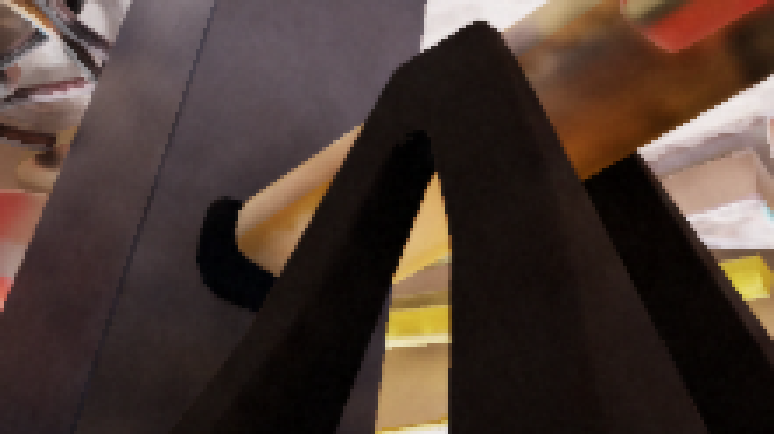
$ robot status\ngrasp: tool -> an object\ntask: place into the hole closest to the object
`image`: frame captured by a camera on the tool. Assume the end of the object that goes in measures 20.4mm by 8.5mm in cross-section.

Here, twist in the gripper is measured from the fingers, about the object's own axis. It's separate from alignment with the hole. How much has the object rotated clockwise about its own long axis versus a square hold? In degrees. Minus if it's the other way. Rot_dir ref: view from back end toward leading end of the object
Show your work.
Across its leading end, its midline runs from [229, 230] to [340, 296]
Square in the fingers, that would run from [229, 232] to [340, 294]
So it's rolled about 2° clockwise
=> 2

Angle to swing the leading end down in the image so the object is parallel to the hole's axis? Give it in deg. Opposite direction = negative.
-1

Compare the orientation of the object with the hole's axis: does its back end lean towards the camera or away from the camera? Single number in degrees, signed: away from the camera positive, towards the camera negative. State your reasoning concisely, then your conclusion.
If it were straight, the object would be seen about 39° from end-on
It's seen about 47° from end-on
Its back end leans 47 - 39 = 8° away from the camera, so its leading end points towards the camera
=> 8

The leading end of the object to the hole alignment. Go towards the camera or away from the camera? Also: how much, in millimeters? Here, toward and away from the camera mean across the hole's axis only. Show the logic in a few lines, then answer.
Leading end at [286, 264], hole at [277, 269]
Gap along the axis ≈ 8.2 mm
Pushed straight in, it lands at [251, 283]
Its miss has a component of 29.1 px towards the camera
Scale that way ≈ 6.01 px/mm
Offset = 29.1 / 6.01 = 4.8 mm
=> 4.8 mm away

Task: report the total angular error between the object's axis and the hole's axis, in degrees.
8
